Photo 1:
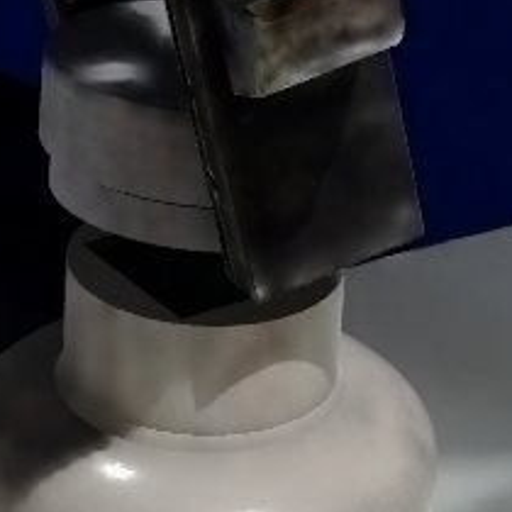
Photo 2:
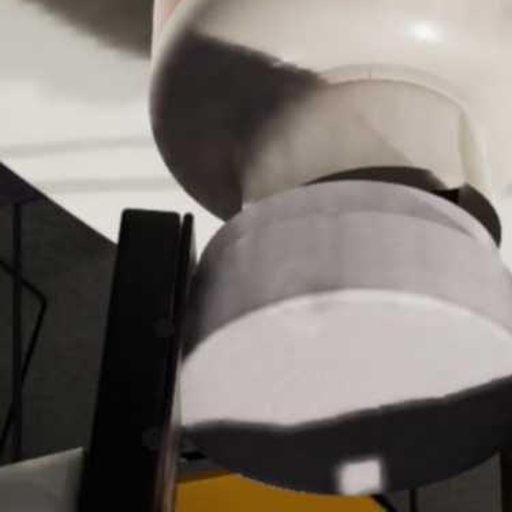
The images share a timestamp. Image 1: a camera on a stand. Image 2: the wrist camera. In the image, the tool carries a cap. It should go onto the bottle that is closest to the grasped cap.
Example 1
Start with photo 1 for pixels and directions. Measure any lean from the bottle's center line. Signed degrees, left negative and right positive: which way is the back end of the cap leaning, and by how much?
+2°
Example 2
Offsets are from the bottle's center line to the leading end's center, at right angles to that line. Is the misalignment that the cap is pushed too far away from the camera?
Yes
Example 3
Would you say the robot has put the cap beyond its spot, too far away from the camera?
Yes
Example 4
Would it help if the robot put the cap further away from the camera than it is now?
No
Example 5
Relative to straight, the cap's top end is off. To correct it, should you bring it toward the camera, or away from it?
toward
